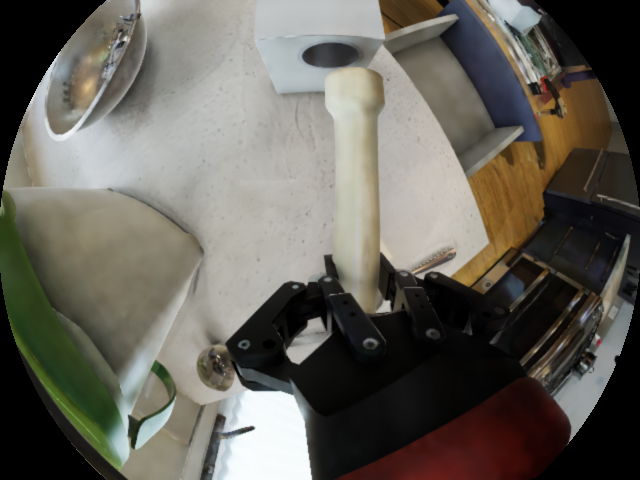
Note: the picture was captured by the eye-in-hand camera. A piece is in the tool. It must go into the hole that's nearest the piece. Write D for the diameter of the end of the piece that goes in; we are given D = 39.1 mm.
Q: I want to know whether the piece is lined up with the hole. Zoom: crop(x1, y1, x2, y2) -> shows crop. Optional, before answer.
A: crop(210, 0, 530, 320)
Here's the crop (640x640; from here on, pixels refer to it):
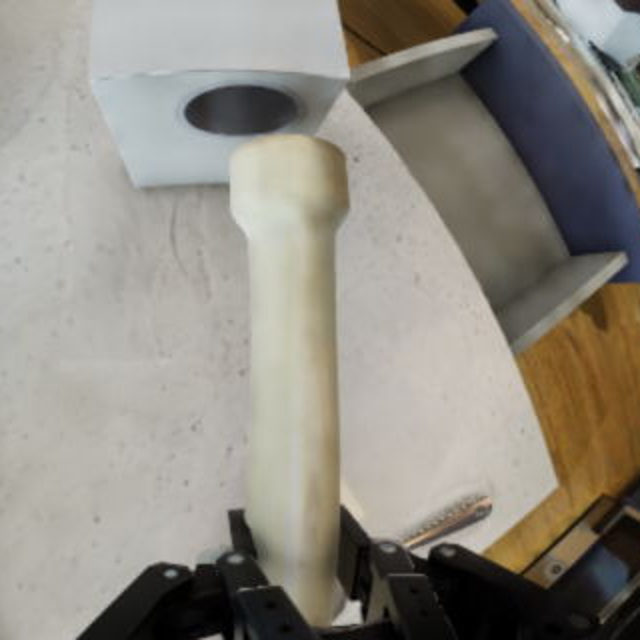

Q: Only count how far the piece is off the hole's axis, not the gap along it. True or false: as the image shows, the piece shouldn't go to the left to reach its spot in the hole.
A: False

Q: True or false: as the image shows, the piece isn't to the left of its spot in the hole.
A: True

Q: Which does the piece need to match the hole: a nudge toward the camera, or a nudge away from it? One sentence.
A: It needs a nudge away from the camera.

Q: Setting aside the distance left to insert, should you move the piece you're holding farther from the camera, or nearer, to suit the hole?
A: Farther
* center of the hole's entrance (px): (241, 112)
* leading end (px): (287, 155)
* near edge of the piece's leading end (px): (289, 131)
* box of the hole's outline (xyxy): [183, 84, 298, 135]
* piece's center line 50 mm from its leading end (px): (293, 294)
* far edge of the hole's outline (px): (245, 135)
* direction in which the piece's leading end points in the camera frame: [-0.03, -0.95, -0.30]
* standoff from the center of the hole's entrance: 20 mm
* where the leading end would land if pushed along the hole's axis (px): (283, 107)
